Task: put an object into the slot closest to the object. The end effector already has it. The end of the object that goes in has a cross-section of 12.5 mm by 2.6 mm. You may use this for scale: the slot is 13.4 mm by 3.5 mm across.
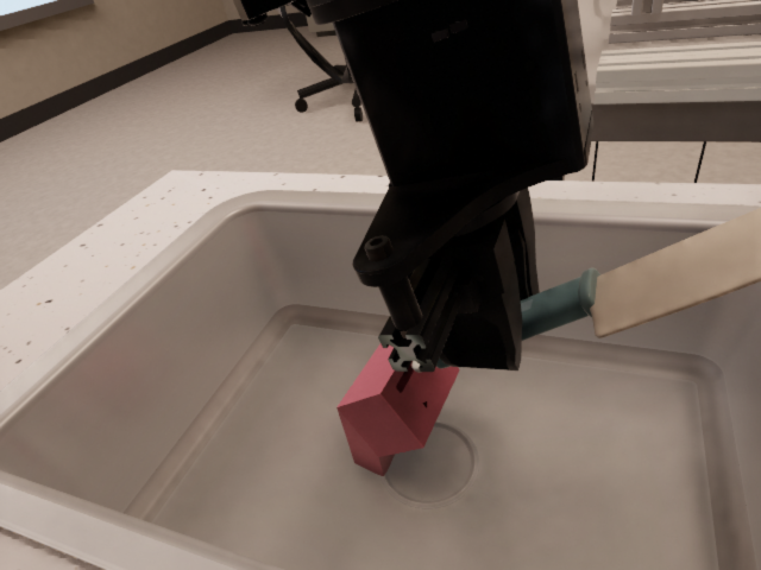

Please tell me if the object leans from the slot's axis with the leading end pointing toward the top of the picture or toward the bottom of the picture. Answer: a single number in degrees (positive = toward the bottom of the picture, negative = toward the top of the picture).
1
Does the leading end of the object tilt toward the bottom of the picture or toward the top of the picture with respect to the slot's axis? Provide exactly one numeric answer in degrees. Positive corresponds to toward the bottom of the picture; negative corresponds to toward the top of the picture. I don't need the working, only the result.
1
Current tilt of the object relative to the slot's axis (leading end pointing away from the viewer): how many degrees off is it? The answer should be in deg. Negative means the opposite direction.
1
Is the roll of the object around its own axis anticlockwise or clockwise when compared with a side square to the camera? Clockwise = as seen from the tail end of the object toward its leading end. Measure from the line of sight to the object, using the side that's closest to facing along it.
anticlockwise
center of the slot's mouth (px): x=405, y=378
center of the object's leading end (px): x=414, y=362
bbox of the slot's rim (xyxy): [396, 364, 413, 392]
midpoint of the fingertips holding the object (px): x=496, y=342
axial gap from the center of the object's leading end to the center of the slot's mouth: 6.4 mm
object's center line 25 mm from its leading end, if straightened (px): x=469, y=343
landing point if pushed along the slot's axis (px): x=401, y=367
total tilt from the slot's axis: 2°
